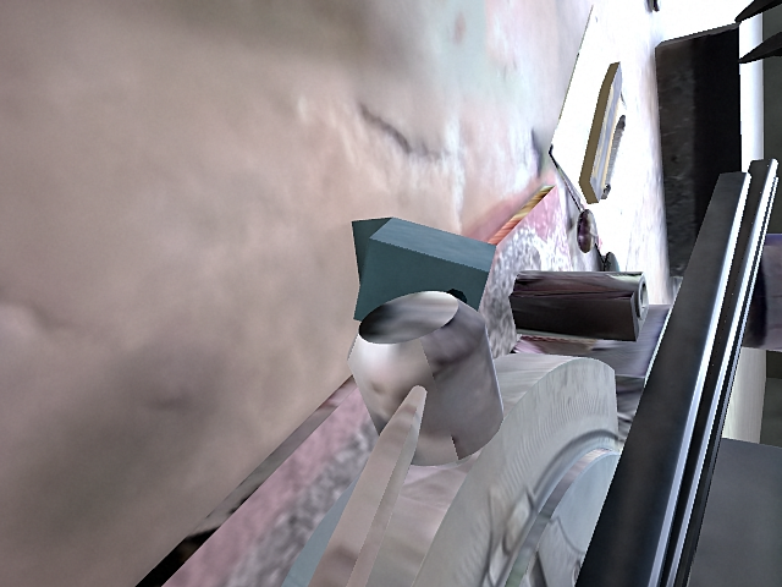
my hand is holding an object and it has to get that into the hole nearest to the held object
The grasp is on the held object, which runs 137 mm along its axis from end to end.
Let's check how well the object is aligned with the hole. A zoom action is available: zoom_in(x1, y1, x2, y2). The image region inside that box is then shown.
zoom_in(270, 230, 560, 520)
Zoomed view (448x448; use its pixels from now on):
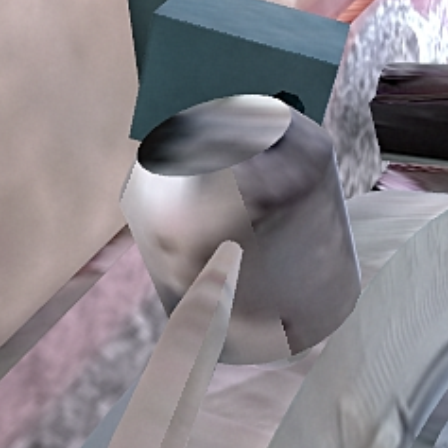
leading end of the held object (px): (231, 250)
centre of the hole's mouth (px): (285, 109)
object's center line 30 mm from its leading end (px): (177, 378)
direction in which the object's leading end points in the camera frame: [0.29, -0.41, 0.87]
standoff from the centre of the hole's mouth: 70.3 mm
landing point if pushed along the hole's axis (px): (290, 100)
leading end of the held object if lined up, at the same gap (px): (224, 262)

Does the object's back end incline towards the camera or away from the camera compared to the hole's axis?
away

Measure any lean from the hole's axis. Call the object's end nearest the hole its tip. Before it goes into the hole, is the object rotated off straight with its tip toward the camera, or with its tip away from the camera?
It's rotated with its tip toward the camera.

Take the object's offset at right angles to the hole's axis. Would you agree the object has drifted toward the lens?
Yes

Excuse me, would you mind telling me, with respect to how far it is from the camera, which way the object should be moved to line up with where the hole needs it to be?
Farther from the camera

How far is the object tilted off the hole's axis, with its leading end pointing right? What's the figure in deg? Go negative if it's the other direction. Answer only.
0.8
